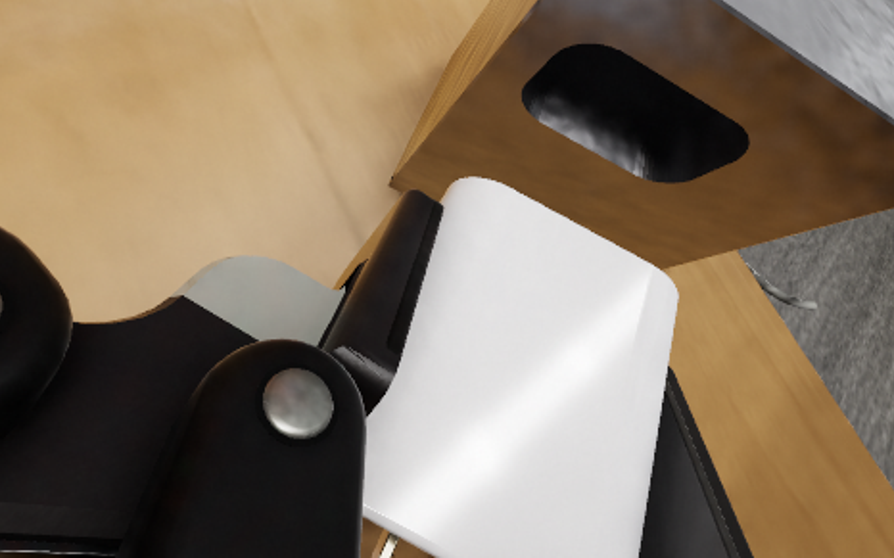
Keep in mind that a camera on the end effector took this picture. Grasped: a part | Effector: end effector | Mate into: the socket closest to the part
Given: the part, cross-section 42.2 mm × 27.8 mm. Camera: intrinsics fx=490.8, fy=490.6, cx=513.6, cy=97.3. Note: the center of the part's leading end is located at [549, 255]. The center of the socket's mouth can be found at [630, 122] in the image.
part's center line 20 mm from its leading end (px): [506, 371]
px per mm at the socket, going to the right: 5.1
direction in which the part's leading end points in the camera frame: [0.36, -0.65, 0.66]
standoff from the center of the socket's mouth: 29.3 mm
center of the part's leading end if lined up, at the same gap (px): [608, 261]
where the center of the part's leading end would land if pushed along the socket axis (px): [580, 124]
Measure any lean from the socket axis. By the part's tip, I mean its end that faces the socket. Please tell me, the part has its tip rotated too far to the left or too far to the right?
Too far to the right.
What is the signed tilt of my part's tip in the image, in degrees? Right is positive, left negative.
6°
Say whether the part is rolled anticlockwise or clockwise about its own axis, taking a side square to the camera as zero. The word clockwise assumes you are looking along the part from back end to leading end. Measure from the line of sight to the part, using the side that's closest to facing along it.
clockwise
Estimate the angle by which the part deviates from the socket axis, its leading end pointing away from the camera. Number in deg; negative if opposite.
7
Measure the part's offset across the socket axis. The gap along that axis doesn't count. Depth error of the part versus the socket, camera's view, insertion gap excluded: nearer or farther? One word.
farther
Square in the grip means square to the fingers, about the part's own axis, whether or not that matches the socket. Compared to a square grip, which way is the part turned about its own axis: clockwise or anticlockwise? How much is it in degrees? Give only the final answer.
12° anticlockwise
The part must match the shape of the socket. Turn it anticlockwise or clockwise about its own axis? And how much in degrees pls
11° clockwise
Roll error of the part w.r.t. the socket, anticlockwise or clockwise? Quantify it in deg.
11° anticlockwise
